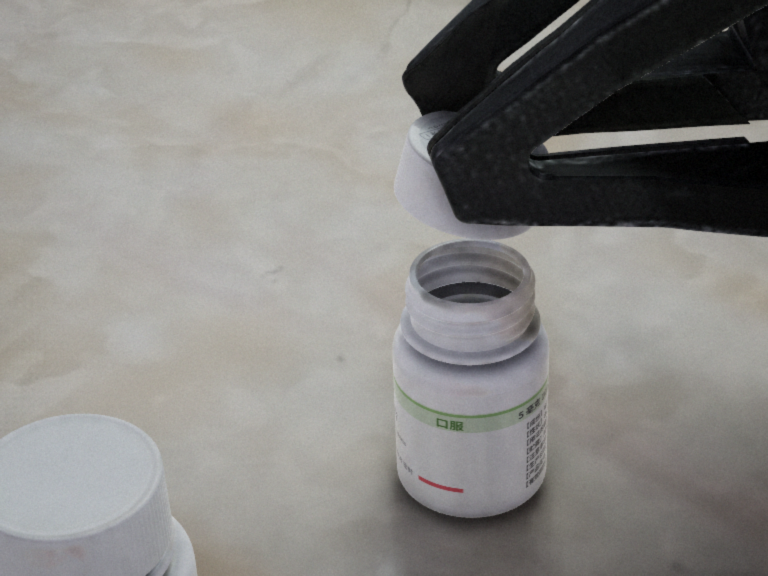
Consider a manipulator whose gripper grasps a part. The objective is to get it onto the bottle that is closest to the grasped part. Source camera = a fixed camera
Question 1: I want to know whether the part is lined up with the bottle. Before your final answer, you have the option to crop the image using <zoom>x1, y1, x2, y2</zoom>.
<zoom>330, 90, 590, 350</zoom>
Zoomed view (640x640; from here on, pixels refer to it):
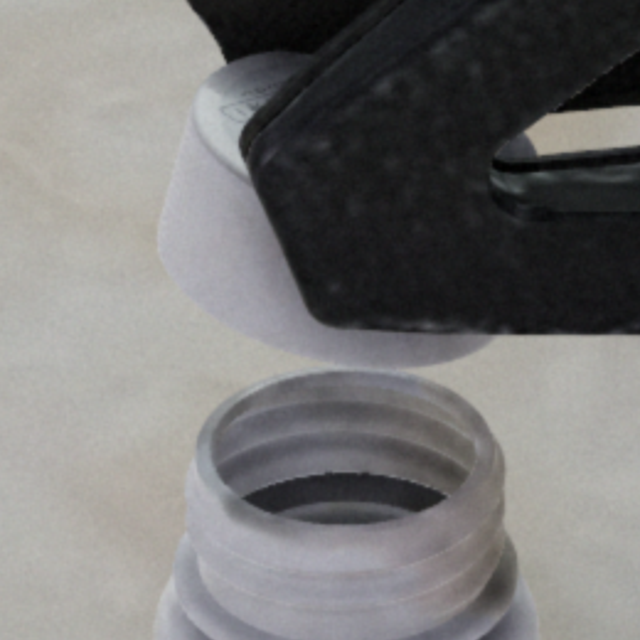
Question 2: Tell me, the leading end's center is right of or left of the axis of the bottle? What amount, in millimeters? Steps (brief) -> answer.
Leading end at [335, 271], bottle at [345, 445]
Gap along the axis ≈ 13.5 mm
Pushed straight on, it lands at [336, 426]
Its miss has a component of 8.6 px left
Scale that way ≈ 13.65 px/mm
Offset = 8.6 / 13.65 = 0.6 mm
=> 0.6 mm left
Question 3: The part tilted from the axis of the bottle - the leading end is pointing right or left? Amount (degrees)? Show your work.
Leading end at [335, 271]
10 mm back along its center line: [364, 150]
If it were straight, that would be at [334, 151]
The difference has a component of 29.4 px right
At about 14.21 px/mm, that's 29.4 / 14.21 = 2.1 mm
Its rear end leans asin(2.1 / 10) = 12° that way, so its leading end points left
=> 12° left
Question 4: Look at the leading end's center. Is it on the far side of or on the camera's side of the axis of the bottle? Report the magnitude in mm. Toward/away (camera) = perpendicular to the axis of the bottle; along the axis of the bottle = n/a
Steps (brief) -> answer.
Leading end at [335, 271], bottle at [345, 445]
Gap along the axis ≈ 13.5 mm
Pushed straight on, it lands at [336, 426]
Its miss has a component of 19.0 px away from the camera
Scale that way ≈ 7.75 px/mm
Offset = 19.0 / 7.75 = 2.5 mm
=> 2.5 mm to the far side
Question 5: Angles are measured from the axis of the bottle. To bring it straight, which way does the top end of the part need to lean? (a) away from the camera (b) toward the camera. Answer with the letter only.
b
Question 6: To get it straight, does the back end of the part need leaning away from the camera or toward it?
Toward the camera
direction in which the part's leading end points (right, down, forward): [-0.17, 0.82, 0.54]
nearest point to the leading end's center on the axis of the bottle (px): [344, 289]
